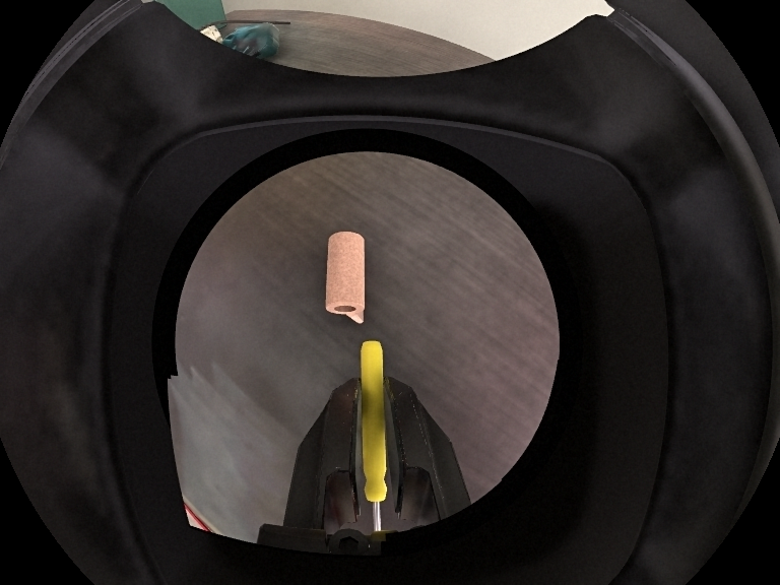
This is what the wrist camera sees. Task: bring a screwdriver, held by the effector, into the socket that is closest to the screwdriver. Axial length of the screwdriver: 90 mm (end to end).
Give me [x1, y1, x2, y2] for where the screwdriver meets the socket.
[280, 250, 450, 420]
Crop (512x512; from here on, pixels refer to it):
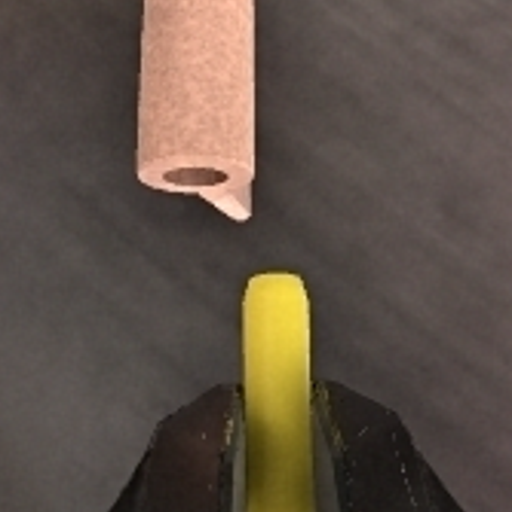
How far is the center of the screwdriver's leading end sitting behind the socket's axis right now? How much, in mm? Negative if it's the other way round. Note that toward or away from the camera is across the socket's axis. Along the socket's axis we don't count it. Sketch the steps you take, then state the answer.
Leading end at x=275, y=279, socket at x=195, y=177
Gap along the axis ≈ 15.5 mm
Pushed straight in, it lands at x=272, y=168
Its miss has a component of 8.7 px toward the viewer
Scale that way ≈ 2.09 px/mm
Offset = 8.7 / 2.09 = 4.2 mm
Final answer: -4.2
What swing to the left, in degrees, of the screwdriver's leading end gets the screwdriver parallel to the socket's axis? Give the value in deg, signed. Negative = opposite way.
1
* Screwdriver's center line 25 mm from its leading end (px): x=279, y=468
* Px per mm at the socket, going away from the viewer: 2.0
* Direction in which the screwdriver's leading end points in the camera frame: [-0.03, -0.91, 0.41]
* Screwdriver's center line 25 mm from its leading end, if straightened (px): x=281, y=468
